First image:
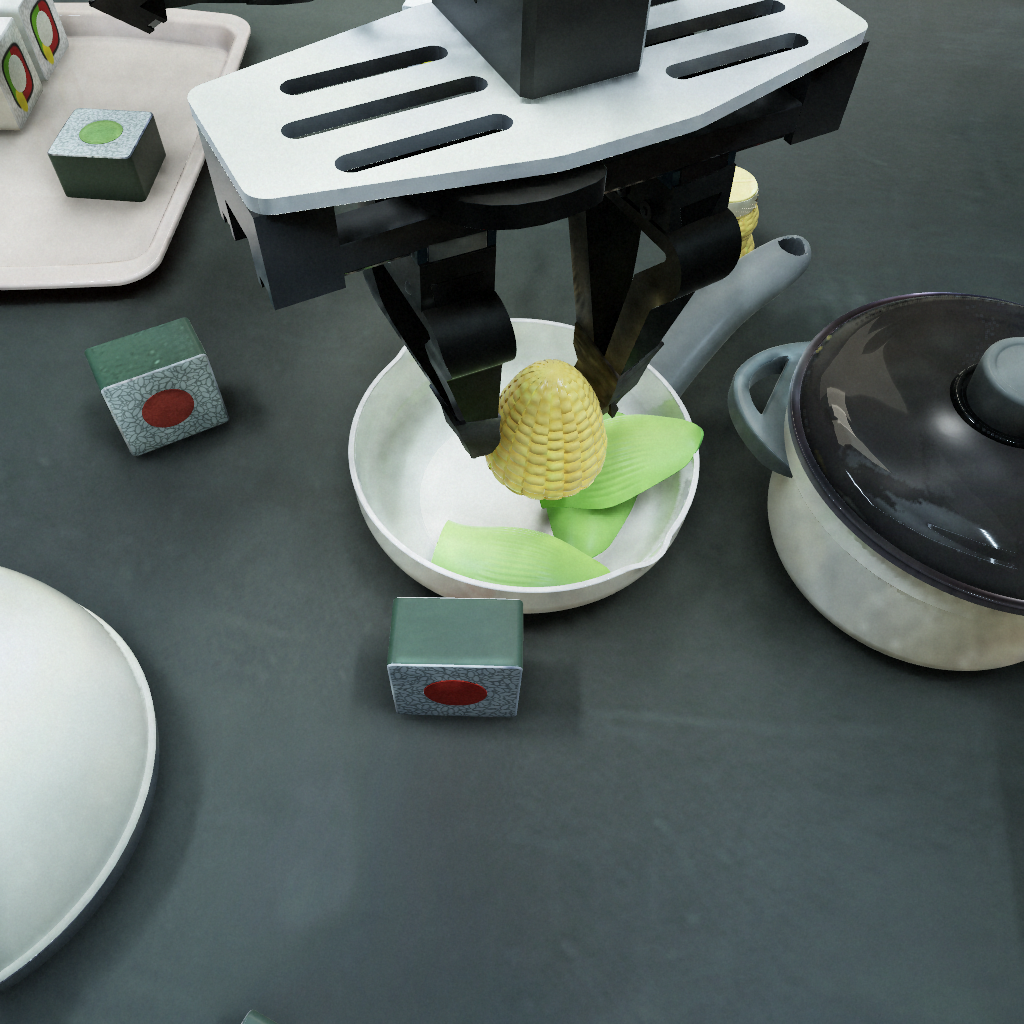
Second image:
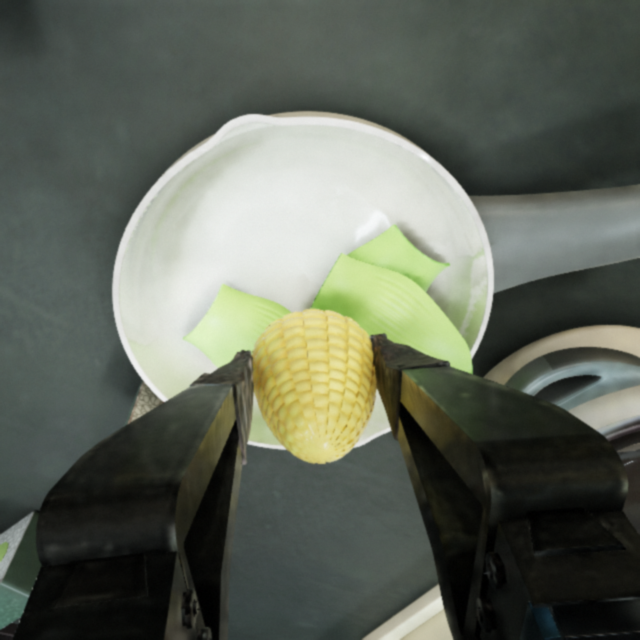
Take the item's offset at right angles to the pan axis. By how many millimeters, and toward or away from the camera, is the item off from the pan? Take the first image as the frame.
9 mm toward the camera.
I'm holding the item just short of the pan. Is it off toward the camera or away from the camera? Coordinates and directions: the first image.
It's off toward the camera.
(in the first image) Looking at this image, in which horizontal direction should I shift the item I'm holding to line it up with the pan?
To the left.
